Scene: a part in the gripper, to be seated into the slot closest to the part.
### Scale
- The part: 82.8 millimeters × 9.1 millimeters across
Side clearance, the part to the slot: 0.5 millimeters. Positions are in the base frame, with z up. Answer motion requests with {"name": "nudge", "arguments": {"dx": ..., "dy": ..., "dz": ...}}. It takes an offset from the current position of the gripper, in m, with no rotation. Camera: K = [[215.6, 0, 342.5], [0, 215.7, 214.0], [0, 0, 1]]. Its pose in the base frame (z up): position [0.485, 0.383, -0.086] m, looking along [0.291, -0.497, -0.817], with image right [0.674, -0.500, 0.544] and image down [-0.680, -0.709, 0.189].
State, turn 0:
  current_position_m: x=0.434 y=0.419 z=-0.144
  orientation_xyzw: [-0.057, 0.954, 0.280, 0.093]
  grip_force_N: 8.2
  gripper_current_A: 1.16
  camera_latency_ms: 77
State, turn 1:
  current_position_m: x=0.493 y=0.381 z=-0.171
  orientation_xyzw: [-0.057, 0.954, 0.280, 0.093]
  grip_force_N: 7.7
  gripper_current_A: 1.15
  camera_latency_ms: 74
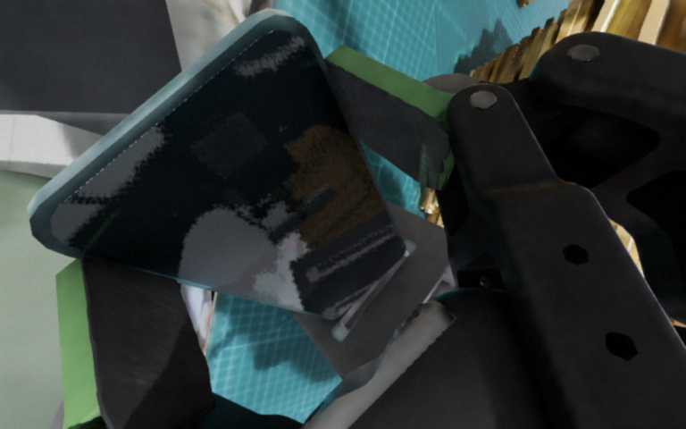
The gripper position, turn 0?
x=0.434 y=0.419 z=-0.144
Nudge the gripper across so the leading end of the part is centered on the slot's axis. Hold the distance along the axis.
{"name": "nudge", "arguments": {"dx": 0.003, "dy": -0.001, "dz": 0.004}}
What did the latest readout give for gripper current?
1.15 A
